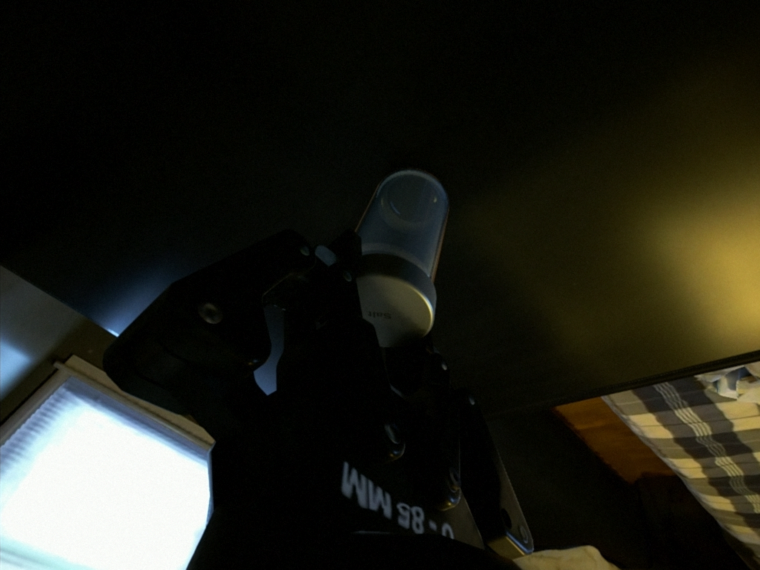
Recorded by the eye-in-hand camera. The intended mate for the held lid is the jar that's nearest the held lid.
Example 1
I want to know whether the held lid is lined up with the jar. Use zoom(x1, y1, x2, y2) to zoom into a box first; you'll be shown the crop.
zoom(260, 180, 460, 380)
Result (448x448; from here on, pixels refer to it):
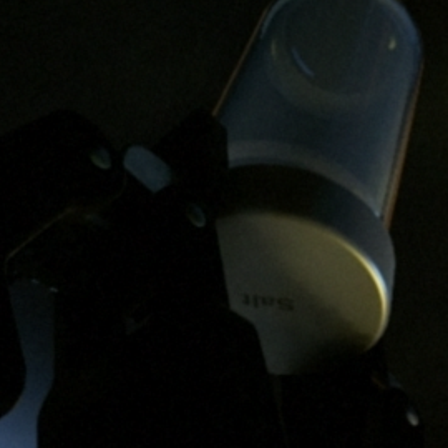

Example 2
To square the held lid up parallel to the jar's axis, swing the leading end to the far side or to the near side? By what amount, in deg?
near side, 1°

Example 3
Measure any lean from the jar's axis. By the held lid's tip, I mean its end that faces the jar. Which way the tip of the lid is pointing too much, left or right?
It points too much to the left.

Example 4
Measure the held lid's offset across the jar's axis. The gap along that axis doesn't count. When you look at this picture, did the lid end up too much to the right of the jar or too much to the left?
right
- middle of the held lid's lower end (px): [280, 252]
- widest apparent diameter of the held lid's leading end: 227 px
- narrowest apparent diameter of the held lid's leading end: 161 px
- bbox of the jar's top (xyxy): [175, 151, 379, 308]
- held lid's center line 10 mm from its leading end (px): [271, 289]
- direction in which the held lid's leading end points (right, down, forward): [0.18, -0.67, 0.72]
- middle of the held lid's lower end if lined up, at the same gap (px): [270, 249]
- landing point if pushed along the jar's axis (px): [285, 239]
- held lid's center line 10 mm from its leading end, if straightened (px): [268, 289]
